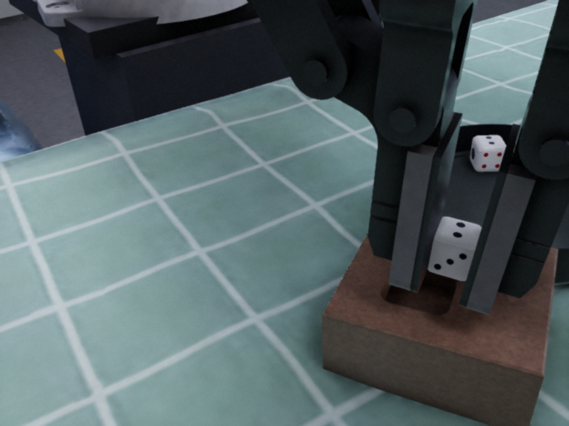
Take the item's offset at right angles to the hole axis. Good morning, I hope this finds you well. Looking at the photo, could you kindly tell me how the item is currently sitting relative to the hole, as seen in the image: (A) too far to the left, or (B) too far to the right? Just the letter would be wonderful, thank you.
B
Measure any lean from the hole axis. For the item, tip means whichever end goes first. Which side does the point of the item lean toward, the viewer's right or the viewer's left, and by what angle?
The viewer's left, 5°
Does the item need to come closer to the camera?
Yes.
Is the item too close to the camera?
No.
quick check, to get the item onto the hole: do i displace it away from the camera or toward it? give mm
toward the camera, 2.6 mm
